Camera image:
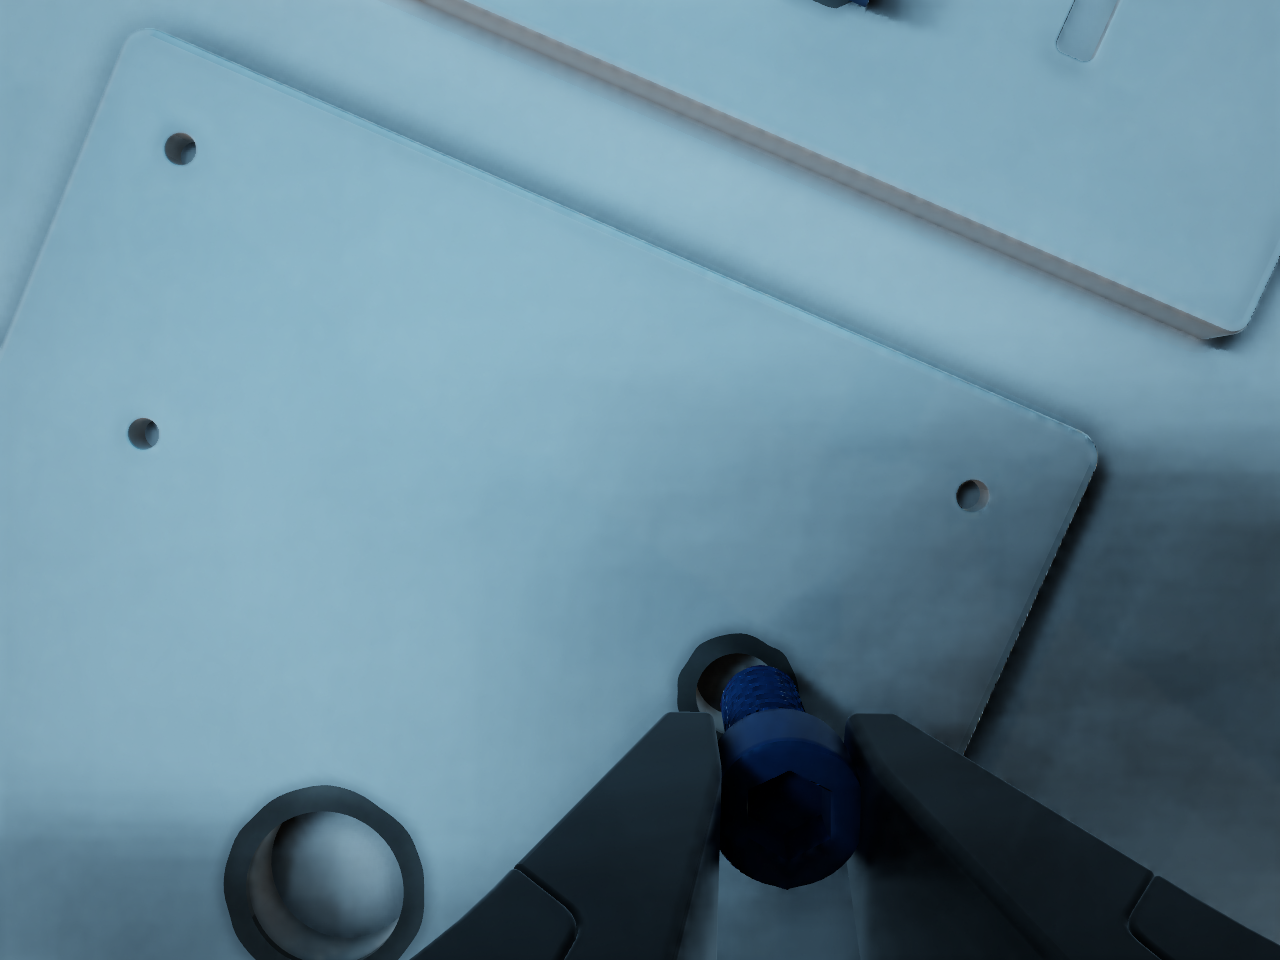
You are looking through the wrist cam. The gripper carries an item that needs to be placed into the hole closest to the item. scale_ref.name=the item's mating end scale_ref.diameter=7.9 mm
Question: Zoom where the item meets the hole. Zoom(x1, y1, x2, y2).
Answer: zoom(640, 610, 870, 840)
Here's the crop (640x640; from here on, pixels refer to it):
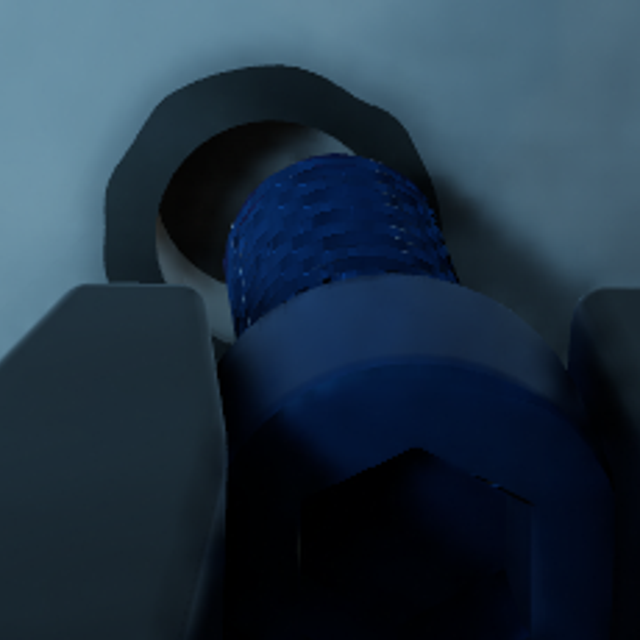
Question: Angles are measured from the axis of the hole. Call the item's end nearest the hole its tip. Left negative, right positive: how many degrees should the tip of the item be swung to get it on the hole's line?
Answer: 2°
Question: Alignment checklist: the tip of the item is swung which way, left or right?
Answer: left
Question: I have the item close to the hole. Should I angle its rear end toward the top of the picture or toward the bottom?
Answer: Top
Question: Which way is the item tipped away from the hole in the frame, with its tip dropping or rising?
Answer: rising
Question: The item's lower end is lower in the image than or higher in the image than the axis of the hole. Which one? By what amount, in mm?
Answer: 0.6 mm higher
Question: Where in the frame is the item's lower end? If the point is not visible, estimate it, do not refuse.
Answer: [333, 255]
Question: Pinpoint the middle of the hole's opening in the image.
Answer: [272, 236]
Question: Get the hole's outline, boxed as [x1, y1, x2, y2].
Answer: [156, 120, 388, 351]
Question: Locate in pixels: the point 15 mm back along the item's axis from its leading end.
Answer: [371, 406]
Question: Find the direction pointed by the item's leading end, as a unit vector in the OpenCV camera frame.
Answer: [0.01, -0.14, 0.99]
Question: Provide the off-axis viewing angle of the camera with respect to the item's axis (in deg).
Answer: 19
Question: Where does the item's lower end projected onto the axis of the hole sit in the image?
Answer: [277, 271]
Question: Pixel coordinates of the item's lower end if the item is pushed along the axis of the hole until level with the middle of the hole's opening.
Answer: [325, 221]
